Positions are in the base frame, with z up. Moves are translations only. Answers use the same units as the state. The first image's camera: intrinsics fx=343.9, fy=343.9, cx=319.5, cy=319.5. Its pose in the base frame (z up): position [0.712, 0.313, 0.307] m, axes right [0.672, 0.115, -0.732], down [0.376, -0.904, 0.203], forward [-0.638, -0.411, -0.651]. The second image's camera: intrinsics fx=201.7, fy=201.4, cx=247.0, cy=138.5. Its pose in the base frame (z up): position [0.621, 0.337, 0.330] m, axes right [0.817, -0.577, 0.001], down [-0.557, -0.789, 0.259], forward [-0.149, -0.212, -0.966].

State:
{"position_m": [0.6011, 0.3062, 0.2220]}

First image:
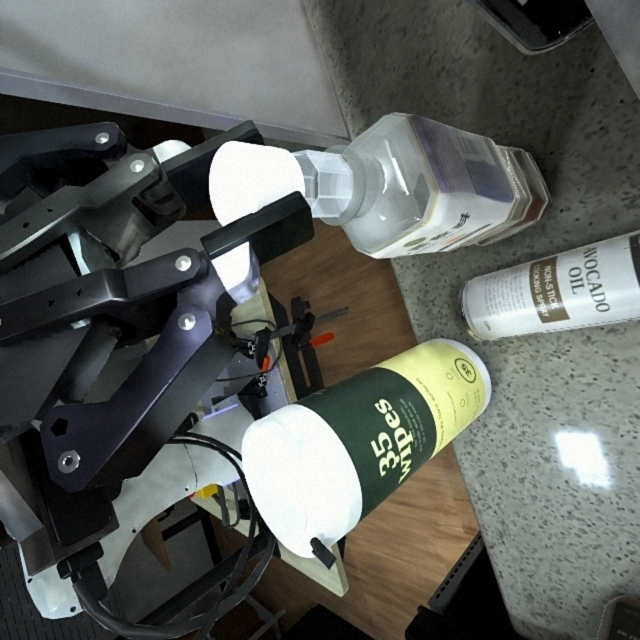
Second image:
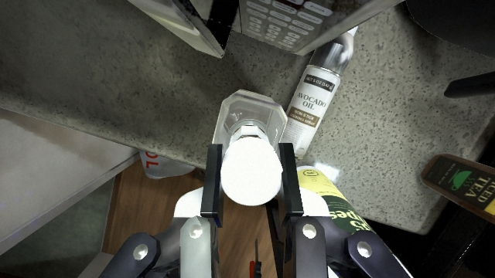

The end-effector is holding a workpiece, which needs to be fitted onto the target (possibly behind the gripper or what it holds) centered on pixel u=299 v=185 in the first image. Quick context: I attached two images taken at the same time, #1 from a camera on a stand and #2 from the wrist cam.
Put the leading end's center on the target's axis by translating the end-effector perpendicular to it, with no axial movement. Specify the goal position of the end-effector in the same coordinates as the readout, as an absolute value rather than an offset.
[0.6031, 0.3097, 0.2220]
